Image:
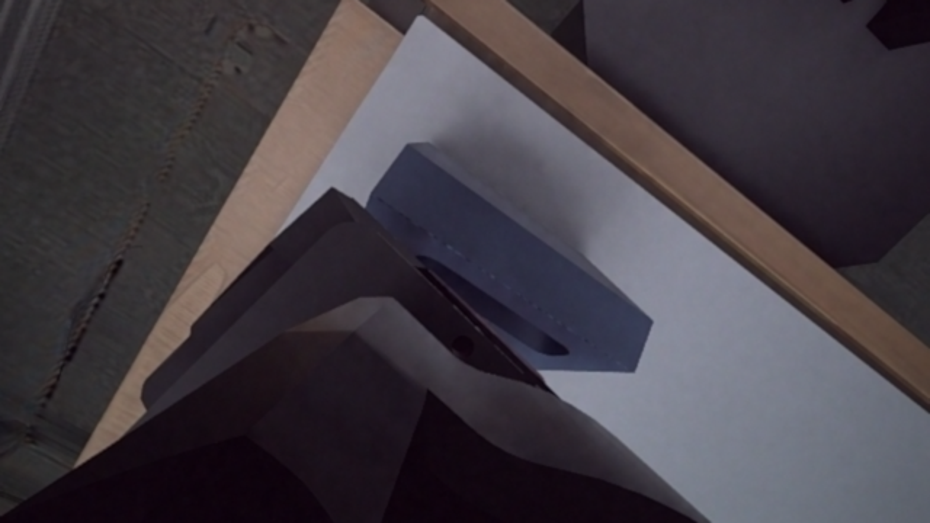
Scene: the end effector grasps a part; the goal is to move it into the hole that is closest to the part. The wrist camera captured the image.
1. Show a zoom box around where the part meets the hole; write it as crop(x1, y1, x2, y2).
crop(350, 190, 620, 460)
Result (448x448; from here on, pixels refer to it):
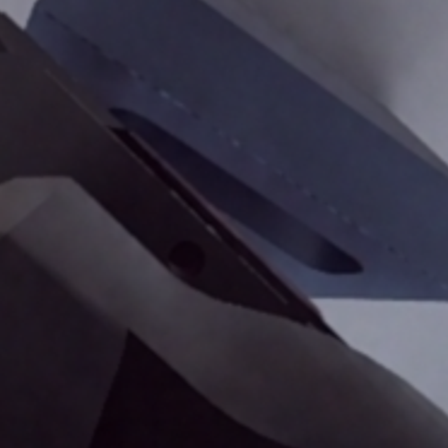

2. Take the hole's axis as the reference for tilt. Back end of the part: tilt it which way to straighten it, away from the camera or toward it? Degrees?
Away from the camera, 8°

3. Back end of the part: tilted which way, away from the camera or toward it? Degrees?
Toward the camera, 8°

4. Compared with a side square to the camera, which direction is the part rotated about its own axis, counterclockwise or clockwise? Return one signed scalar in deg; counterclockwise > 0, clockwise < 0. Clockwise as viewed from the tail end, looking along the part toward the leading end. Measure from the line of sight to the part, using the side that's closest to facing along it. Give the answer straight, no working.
-12

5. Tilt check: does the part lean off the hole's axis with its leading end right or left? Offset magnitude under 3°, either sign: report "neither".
Right

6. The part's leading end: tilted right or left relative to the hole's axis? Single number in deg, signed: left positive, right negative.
-9
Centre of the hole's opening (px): (229, 196)
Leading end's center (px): (216, 225)
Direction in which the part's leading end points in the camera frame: [0.59, -0.66, 0.46]
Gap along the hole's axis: 8.5 mm

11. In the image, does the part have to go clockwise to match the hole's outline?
Yes.
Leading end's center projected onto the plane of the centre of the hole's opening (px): (230, 197)

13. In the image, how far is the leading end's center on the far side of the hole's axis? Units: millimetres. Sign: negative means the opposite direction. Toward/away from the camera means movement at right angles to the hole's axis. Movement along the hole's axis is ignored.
0.0
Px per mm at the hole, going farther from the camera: 1.2
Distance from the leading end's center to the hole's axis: 0.3 mm
